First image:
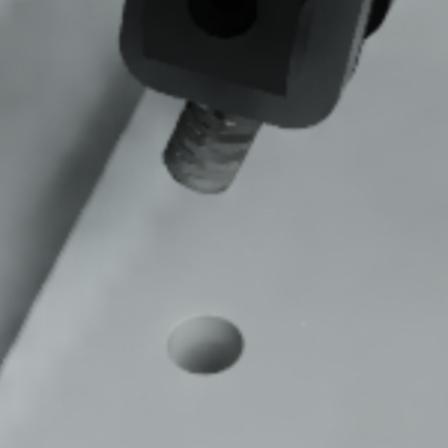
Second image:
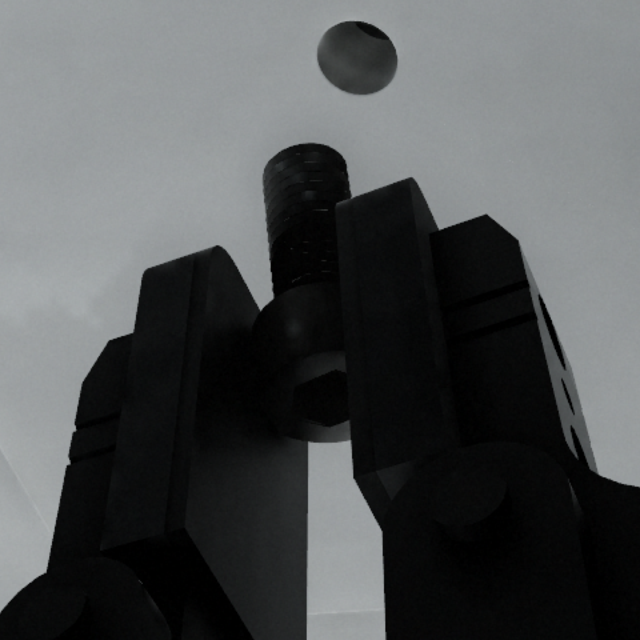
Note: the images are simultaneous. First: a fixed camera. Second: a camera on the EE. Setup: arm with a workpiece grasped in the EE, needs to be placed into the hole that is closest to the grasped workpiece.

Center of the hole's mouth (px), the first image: [204, 343]
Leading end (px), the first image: [196, 169]
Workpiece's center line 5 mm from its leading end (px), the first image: [213, 135]
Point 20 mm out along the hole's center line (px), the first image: [202, 232]
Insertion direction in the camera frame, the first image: [0.15, 0.58, 0.80]
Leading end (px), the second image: [304, 171]
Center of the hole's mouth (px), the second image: [356, 58]
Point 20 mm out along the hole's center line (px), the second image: [309, 149]
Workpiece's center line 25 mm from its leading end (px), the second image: [328, 370]
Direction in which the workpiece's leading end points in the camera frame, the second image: [-0.01, -0.72, 0.69]
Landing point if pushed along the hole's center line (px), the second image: [370, 43]
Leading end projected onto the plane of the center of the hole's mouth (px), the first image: [200, 327]
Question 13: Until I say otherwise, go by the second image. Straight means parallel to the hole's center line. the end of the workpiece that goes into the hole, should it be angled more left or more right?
right
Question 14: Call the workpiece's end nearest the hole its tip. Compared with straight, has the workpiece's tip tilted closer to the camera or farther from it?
Closer to the camera.
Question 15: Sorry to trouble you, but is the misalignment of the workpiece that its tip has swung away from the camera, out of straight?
No
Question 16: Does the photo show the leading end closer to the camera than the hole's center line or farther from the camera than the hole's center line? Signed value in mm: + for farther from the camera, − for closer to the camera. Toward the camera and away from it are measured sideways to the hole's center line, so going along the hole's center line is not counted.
-2
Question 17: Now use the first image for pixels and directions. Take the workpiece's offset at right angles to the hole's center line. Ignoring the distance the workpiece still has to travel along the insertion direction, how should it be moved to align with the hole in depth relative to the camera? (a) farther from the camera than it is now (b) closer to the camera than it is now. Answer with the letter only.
b
